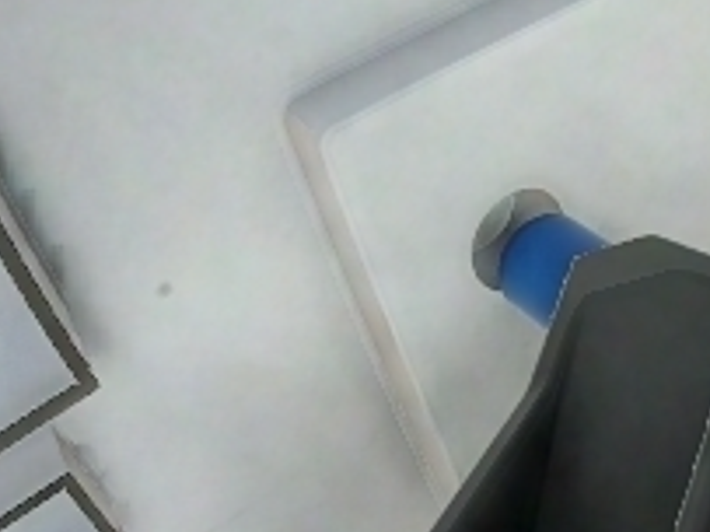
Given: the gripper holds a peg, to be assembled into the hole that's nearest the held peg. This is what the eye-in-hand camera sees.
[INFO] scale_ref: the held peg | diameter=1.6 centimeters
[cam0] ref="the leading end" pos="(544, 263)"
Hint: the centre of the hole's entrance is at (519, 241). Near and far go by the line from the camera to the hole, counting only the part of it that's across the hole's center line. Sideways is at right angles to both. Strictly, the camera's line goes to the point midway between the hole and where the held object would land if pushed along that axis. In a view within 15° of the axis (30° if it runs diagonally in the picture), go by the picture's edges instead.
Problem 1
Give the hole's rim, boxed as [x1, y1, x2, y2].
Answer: [472, 189, 564, 291]

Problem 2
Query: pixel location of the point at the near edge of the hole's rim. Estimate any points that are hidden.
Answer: (485, 216)

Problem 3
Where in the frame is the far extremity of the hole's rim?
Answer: (551, 264)

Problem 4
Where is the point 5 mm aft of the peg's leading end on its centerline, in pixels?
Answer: (560, 274)

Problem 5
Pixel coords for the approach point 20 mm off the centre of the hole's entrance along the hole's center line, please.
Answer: (602, 300)

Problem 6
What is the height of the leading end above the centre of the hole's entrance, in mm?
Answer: 3.7 mm

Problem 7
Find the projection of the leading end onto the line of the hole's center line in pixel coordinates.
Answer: (533, 251)

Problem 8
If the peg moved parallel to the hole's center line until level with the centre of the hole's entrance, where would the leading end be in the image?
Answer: (530, 253)

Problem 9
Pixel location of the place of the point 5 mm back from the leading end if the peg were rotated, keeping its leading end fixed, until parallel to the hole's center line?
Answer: (564, 277)

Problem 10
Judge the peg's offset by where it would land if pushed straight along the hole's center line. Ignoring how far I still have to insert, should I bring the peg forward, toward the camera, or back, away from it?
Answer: I should bring it forward.

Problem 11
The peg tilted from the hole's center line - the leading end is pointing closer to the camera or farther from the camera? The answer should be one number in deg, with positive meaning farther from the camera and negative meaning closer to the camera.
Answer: 11

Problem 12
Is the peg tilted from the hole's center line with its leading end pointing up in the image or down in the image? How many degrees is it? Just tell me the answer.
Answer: Down, 1 deg
